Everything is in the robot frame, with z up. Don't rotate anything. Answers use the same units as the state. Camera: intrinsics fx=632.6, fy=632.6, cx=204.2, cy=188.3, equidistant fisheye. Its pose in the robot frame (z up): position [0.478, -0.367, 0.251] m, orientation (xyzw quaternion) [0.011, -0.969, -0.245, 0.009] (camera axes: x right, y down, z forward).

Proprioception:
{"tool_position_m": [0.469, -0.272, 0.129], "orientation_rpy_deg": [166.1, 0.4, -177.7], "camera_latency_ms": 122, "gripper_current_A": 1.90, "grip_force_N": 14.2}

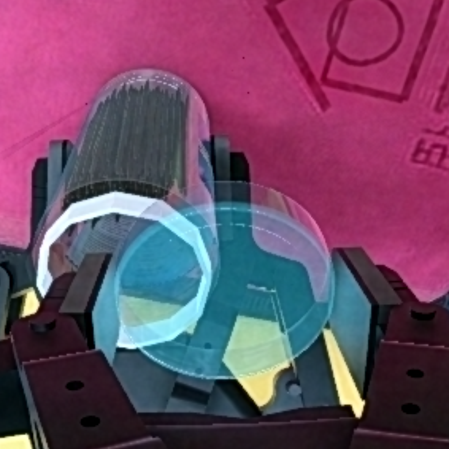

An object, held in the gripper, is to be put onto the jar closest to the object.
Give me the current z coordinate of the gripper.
0.129

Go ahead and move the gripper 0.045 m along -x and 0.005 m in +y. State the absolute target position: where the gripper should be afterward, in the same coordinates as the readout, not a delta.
[0.424, -0.267, 0.129]

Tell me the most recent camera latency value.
122 ms

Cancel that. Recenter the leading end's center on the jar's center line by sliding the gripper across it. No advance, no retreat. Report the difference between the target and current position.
[0.027, 0.008, 0.000]
